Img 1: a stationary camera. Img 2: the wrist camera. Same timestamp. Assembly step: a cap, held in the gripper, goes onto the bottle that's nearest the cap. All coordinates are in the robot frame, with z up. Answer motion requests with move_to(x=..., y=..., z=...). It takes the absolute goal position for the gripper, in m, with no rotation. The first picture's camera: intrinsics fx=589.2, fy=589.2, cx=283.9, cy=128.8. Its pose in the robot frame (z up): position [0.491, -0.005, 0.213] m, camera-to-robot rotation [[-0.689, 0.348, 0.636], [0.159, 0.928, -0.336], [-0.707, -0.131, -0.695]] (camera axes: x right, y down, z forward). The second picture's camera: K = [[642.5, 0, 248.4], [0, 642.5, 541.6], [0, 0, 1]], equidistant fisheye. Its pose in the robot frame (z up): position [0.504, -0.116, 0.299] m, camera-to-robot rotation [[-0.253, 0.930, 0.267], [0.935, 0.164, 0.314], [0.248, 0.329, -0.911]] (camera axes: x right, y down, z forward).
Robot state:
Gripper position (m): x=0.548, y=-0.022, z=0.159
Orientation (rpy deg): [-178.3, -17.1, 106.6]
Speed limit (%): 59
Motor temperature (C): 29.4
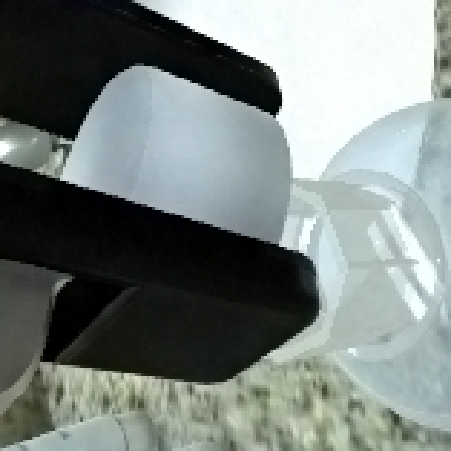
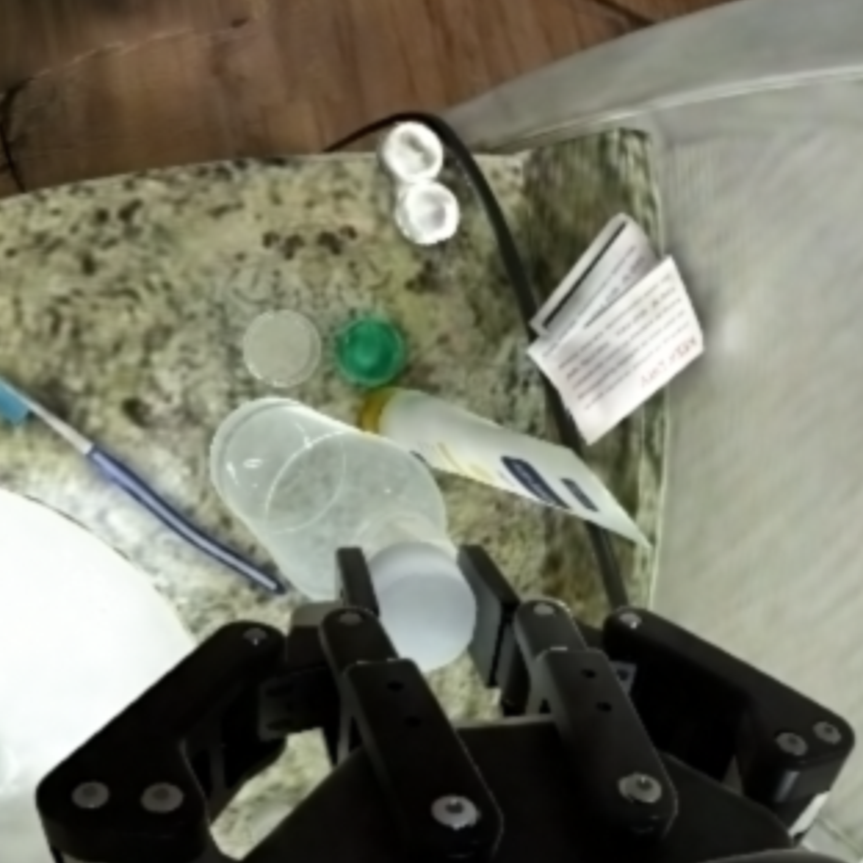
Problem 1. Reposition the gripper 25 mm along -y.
move_to(x=0.548, y=-0.047, z=0.159)
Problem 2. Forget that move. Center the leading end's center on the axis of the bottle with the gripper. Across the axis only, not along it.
move_to(x=0.545, y=-0.014, z=0.159)
